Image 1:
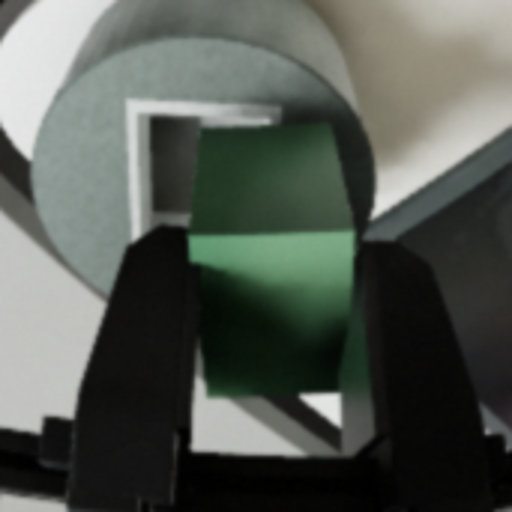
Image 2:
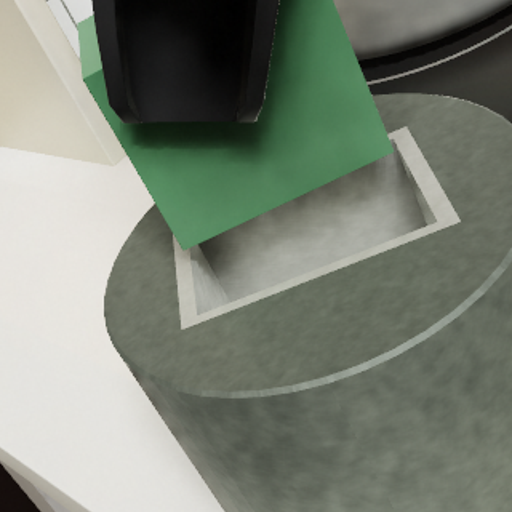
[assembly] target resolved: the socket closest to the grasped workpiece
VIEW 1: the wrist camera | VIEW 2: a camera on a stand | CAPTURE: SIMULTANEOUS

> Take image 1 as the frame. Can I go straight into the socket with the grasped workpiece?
No. Twist the grasped workpiece 4° clockwise, as seen from its tail end. Move the grasped workpiece 13.8 mm left and 1.1 mm away from the camera. Then slide it straight in.
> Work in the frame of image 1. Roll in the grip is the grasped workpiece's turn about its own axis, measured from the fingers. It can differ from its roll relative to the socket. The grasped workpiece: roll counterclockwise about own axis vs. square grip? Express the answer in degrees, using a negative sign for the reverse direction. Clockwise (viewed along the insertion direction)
7
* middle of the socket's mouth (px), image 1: x=202, y=197
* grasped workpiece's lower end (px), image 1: x=267, y=205
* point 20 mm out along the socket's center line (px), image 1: x=197, y=254
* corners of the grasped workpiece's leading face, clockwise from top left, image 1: x=199, y=126, x=330, y=122, x=327, y=273, x=211, y=277
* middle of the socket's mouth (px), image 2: x=298, y=223
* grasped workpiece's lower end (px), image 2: x=270, y=167
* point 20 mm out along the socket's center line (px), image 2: x=253, y=129
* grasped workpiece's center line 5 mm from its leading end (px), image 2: x=259, y=145
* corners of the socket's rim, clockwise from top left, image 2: x=186, y=225, x=393, y=138, x=437, y=221, x=196, y=315
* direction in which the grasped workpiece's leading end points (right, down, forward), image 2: [0.47, 0.74, 0.49]
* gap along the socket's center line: 4.3 mm
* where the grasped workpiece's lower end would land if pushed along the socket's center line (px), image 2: x=278, y=185
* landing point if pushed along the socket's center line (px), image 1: x=266, y=194
